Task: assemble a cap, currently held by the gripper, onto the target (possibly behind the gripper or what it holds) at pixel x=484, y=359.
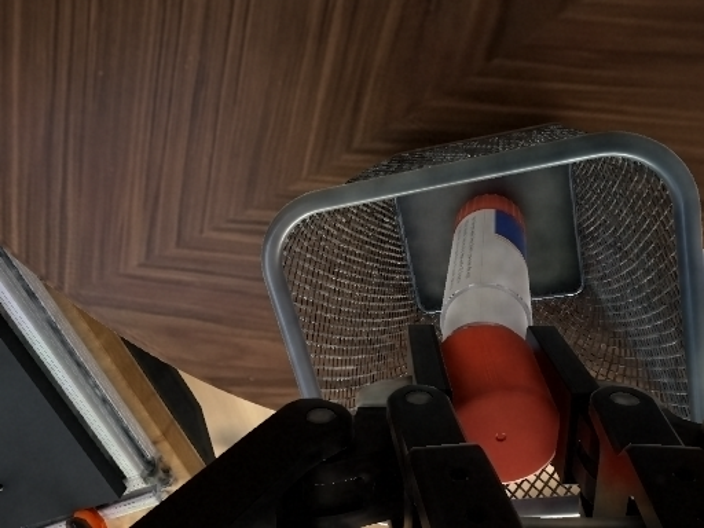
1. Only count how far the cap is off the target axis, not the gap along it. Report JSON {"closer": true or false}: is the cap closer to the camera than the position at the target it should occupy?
{"closer": true}
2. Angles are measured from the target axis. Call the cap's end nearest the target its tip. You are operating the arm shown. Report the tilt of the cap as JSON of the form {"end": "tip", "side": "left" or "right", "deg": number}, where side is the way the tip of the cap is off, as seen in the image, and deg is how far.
{"end": "tip", "side": "left", "deg": 10}
